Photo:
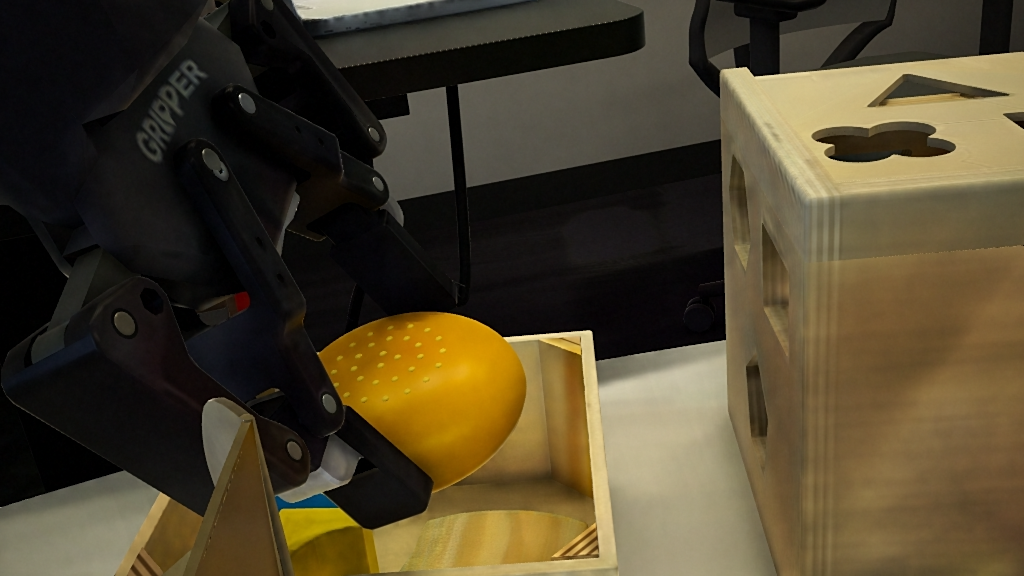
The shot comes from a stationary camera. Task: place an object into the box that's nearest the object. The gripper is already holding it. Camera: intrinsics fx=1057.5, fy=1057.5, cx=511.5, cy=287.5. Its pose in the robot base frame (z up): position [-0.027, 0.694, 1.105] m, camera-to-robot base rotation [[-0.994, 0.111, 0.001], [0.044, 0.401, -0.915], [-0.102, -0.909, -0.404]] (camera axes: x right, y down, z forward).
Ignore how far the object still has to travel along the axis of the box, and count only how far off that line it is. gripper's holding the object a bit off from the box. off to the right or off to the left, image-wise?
to the right

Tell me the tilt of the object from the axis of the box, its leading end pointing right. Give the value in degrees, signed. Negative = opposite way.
8

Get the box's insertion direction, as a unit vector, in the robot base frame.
[0.00, 0.00, -1.00]

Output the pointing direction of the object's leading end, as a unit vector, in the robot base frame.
[-0.11, -0.19, -0.98]

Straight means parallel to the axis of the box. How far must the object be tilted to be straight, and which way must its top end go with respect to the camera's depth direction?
10 degrees, top end away from the camera

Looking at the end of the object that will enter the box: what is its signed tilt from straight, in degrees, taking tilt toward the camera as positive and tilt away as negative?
-10°

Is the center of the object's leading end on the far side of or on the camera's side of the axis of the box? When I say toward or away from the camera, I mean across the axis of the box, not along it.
Camera's side
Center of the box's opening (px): (387, 442)
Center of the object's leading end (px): (407, 415)
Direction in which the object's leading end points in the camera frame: [0.20, 0.80, 0.57]
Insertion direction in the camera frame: [0.10, 0.91, 0.40]
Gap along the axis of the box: 16 mm
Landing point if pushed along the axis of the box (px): (415, 462)
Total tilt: 13 degrees
